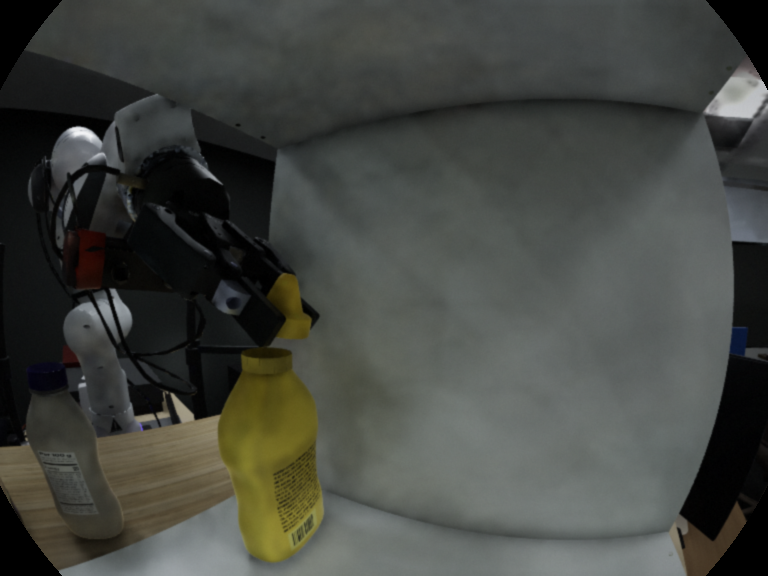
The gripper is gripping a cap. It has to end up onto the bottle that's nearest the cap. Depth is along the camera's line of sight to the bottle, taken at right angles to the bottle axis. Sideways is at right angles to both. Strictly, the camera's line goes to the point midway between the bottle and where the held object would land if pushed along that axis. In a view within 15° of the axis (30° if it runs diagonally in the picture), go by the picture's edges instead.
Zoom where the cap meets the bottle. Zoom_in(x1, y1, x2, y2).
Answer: zoom_in(230, 240, 360, 370)
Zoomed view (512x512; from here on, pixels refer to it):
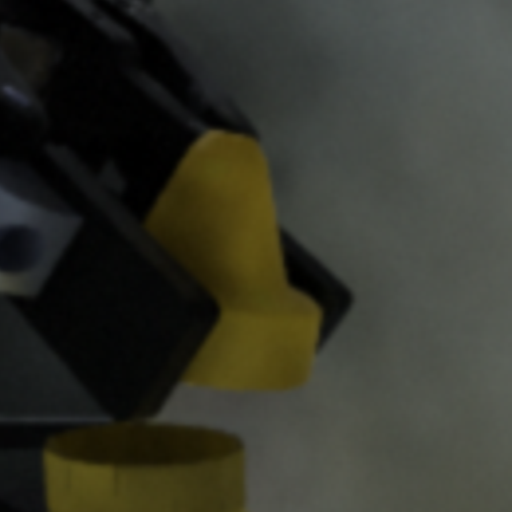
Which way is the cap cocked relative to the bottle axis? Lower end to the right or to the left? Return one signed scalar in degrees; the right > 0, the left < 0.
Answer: -10
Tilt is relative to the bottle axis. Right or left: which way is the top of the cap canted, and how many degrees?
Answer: Right, 10 degrees
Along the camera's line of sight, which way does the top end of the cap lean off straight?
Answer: Toward the camera
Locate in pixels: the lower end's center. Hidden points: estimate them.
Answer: (191, 355)
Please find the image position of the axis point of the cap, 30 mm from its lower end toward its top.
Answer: (226, 167)
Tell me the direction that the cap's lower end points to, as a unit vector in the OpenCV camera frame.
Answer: [-0.21, 0.98, 0.01]
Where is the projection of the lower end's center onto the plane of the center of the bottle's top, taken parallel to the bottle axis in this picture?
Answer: (193, 442)
